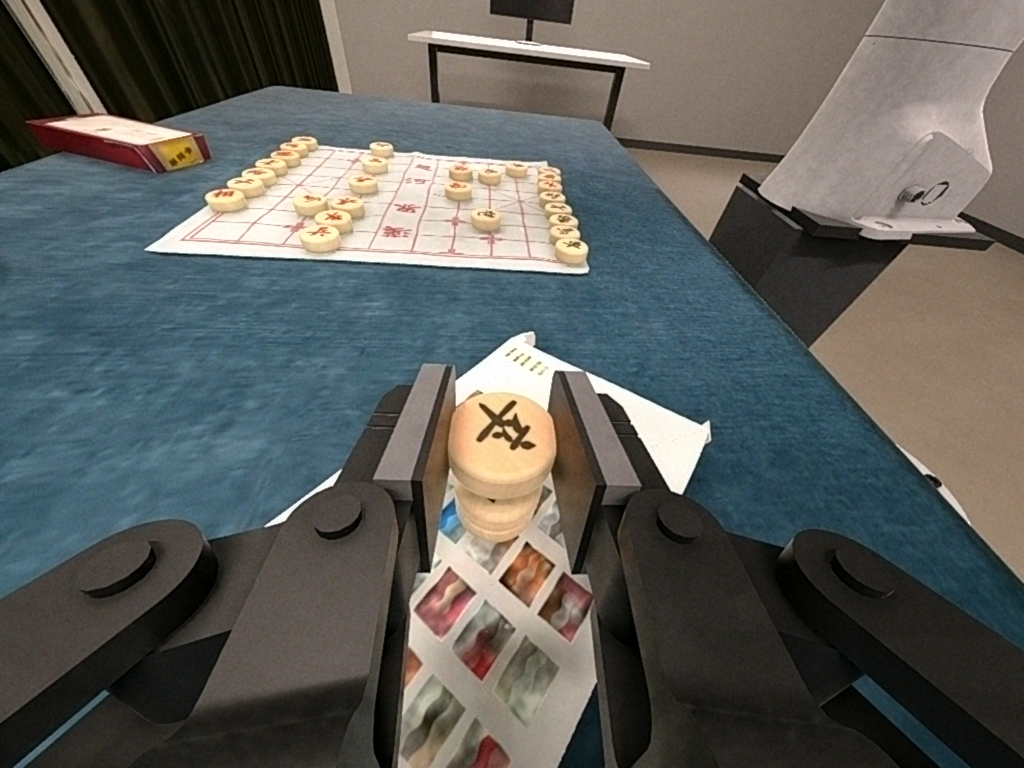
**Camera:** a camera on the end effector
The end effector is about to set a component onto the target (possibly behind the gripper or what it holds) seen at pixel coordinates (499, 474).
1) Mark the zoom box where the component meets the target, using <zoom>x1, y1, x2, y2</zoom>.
<zoom>410, 390, 600, 580</zoom>
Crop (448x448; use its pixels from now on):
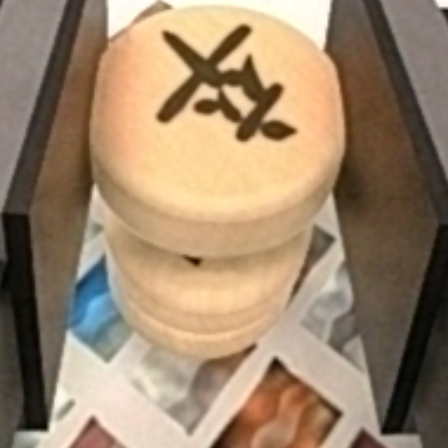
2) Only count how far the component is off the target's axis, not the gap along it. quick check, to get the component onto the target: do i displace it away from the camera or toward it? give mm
away from the camera, 2.8 mm
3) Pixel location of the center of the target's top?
(210, 199)
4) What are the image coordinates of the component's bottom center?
(213, 150)
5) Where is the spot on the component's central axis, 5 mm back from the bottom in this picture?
(216, 120)
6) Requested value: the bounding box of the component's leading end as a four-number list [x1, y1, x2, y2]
[89, 57, 335, 265]
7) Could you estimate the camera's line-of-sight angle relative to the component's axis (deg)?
35°
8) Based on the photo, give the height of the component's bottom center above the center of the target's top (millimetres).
15.8 mm
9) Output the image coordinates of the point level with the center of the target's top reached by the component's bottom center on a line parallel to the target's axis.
(205, 221)
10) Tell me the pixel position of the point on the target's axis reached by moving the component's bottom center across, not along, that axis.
(219, 127)
